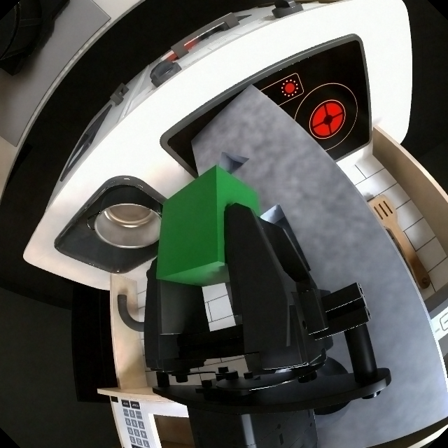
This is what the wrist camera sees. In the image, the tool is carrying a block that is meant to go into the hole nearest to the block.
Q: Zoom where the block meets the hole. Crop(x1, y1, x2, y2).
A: crop(140, 170, 340, 370)
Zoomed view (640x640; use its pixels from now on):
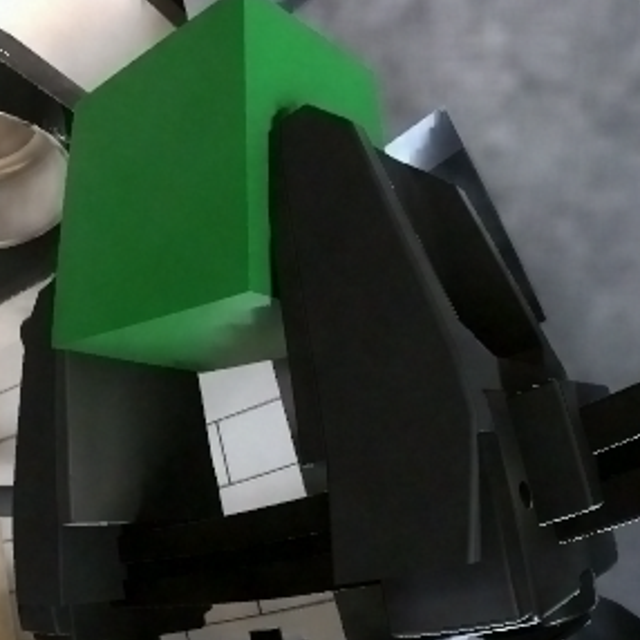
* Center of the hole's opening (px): (390, 266)
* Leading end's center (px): (285, 229)
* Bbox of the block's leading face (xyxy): [202, 72, 404, 373]
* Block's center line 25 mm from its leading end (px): (149, 177)
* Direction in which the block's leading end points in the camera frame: [0.68, 0.31, 0.66]
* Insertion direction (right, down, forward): [0.67, 0.30, 0.68]
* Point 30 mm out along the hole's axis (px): (276, 224)
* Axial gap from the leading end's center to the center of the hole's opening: 25.6 mm
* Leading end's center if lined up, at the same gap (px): (296, 231)
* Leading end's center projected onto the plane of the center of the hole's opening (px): (380, 264)
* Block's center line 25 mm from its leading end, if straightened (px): (151, 179)
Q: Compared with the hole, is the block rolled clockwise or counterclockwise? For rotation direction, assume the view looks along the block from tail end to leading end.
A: Clockwise
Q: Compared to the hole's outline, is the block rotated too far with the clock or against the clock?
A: with
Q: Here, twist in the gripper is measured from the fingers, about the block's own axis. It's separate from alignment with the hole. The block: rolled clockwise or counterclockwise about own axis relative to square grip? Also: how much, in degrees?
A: Clockwise, 10.0°
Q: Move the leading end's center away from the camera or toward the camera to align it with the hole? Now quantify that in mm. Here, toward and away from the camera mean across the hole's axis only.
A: Toward, 2.3 mm
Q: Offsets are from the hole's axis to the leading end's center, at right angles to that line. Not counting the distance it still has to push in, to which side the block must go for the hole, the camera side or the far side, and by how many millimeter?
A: To the camera side, 2.3 mm.
